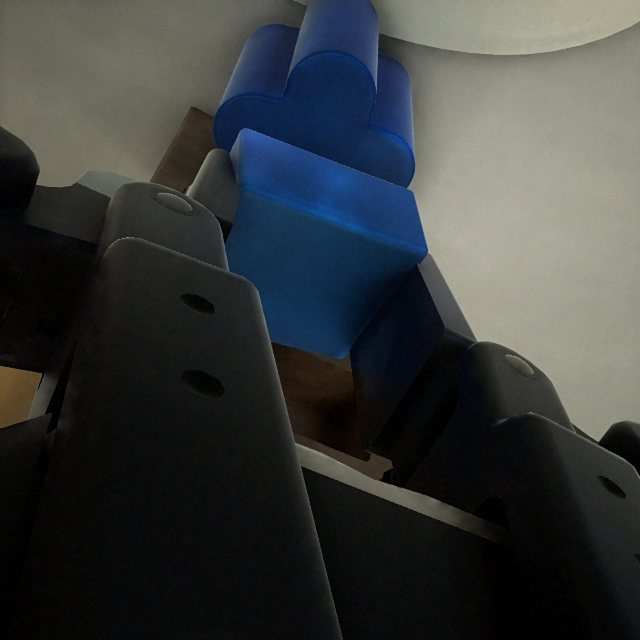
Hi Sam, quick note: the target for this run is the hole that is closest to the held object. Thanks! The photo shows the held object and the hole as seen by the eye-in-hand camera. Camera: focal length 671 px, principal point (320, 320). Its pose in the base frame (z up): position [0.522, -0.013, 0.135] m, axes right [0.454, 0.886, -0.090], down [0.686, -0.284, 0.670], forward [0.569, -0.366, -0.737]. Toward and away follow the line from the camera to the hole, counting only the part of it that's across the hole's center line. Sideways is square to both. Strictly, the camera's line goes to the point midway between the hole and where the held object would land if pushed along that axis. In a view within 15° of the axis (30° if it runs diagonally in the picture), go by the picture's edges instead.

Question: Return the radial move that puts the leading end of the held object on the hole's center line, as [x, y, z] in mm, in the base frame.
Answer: [9.7, 6.8, 6.2]
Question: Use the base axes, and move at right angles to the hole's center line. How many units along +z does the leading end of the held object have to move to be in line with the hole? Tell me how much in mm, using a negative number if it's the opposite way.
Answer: 6
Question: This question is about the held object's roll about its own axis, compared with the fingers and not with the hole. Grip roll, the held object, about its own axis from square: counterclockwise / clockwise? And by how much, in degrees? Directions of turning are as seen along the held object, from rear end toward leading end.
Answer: Counterclockwise, 12°
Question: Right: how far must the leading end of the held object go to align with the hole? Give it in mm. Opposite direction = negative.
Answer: 13
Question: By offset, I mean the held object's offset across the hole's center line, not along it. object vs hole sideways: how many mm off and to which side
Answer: 13 mm, left
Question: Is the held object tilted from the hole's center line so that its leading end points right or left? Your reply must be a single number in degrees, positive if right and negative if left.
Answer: 1
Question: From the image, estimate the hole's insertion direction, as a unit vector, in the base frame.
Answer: [0.57, -0.82, 0.00]
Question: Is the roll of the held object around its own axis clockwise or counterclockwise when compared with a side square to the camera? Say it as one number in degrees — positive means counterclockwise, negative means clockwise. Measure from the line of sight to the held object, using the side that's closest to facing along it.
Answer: 23
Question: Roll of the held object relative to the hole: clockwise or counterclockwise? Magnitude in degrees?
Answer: Counterclockwise, 11°
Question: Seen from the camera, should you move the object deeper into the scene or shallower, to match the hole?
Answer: Shallower
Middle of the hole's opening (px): (291, 386)
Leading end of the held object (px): (261, 308)
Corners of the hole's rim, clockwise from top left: (215, 311), (375, 382), (371, 464), (189, 390)
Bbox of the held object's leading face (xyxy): [172, 253, 343, 364]
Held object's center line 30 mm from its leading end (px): (335, 186)
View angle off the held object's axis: 49°
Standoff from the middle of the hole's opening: 10 mm
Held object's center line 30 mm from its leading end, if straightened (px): (339, 188)
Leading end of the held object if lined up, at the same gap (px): (314, 356)
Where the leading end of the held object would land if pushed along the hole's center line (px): (241, 339)
